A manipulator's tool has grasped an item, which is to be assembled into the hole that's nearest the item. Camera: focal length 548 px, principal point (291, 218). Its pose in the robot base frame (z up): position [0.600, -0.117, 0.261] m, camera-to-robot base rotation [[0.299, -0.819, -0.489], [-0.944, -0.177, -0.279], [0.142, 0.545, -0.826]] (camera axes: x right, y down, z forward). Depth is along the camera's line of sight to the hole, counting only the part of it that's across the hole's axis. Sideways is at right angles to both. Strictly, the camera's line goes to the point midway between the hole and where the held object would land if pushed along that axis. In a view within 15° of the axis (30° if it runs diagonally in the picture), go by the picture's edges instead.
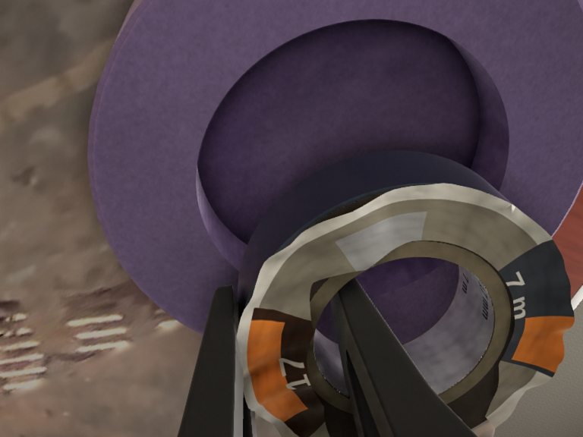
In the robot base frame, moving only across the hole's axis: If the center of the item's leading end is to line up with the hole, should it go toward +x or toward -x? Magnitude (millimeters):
+x, 19.8 mm

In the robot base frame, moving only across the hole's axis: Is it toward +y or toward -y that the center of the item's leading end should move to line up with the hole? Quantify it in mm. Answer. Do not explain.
+y, 12.0 mm

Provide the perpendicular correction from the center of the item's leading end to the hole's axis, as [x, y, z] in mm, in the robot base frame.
[19.8, 12.0, 0.0]

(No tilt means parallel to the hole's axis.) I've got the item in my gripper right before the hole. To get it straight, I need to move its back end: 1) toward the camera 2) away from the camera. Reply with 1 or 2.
2

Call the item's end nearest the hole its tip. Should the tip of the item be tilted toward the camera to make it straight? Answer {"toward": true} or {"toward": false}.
{"toward": true}

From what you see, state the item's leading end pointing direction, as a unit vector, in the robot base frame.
[-0.12, -0.07, -0.99]

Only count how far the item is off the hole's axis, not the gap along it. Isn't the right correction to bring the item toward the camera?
Yes

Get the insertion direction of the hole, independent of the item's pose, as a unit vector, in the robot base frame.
[0.00, 0.00, -1.00]

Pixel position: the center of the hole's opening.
(356, 182)

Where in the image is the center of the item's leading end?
(380, 285)

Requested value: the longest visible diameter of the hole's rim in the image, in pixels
323 px

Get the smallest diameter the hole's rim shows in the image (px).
270 px

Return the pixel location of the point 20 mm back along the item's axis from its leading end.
(408, 345)

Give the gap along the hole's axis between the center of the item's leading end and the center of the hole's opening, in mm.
5.9 mm

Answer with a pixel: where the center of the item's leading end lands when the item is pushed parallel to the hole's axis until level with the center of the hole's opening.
(373, 268)
